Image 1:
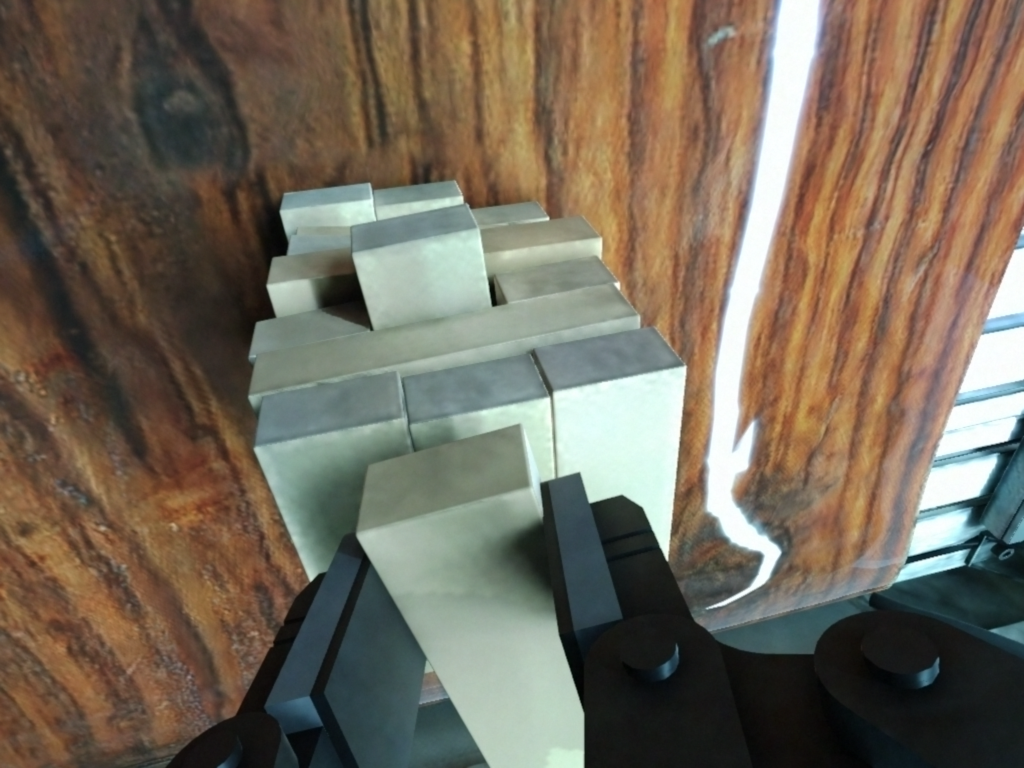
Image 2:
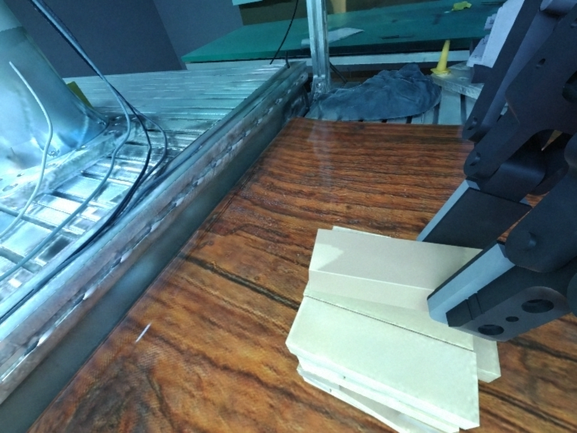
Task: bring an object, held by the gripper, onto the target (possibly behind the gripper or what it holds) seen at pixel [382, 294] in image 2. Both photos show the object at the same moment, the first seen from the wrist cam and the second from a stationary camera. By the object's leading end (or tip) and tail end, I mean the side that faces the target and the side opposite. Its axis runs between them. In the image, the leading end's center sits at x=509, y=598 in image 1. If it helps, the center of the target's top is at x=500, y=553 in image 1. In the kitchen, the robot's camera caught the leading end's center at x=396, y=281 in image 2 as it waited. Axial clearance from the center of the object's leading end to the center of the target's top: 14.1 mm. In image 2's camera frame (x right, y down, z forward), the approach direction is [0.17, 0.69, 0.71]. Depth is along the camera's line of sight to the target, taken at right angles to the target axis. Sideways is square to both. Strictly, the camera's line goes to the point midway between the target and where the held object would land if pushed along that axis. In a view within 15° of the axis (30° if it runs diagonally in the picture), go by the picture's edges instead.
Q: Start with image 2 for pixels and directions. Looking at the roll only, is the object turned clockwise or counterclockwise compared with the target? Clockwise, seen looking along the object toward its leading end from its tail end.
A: counterclockwise
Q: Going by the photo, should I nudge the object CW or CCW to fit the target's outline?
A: Nudge it 10° CW.
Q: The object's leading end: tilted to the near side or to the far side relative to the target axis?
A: near side
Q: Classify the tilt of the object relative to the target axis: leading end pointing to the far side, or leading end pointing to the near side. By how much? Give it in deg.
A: near side, 7 degrees
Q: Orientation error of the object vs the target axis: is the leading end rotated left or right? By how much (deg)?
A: left, 3 degrees
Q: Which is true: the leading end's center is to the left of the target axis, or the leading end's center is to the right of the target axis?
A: right
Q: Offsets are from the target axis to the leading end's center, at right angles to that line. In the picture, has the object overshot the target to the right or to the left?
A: It has overshot to the right.
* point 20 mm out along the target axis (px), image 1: x=522, y=640
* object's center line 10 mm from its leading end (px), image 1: x=513, y=646
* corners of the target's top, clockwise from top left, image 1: x=405, y=424, x=552, y=395, x=566, y=643, x=462, y=669
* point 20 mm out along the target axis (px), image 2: x=386, y=273
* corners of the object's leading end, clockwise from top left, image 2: x=317, y=249, x=483, y=273, x=505, y=326, x=308, y=290
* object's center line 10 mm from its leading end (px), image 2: x=402, y=267
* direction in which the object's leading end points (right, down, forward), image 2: [0.06, 0.76, 0.65]
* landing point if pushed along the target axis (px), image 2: x=392, y=296
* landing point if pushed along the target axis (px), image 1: x=494, y=539
